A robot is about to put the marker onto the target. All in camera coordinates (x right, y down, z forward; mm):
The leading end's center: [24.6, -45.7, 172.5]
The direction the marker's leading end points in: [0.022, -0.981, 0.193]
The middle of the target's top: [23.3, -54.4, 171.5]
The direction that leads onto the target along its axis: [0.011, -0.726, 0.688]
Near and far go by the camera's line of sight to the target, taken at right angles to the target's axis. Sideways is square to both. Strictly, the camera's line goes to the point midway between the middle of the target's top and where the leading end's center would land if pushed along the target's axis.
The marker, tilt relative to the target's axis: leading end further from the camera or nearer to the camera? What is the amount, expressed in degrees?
Nearer, 31°
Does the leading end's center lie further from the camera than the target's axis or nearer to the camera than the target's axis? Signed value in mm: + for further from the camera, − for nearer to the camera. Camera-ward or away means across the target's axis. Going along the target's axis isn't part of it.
6.8
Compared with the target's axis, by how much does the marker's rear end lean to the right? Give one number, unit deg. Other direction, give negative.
-8
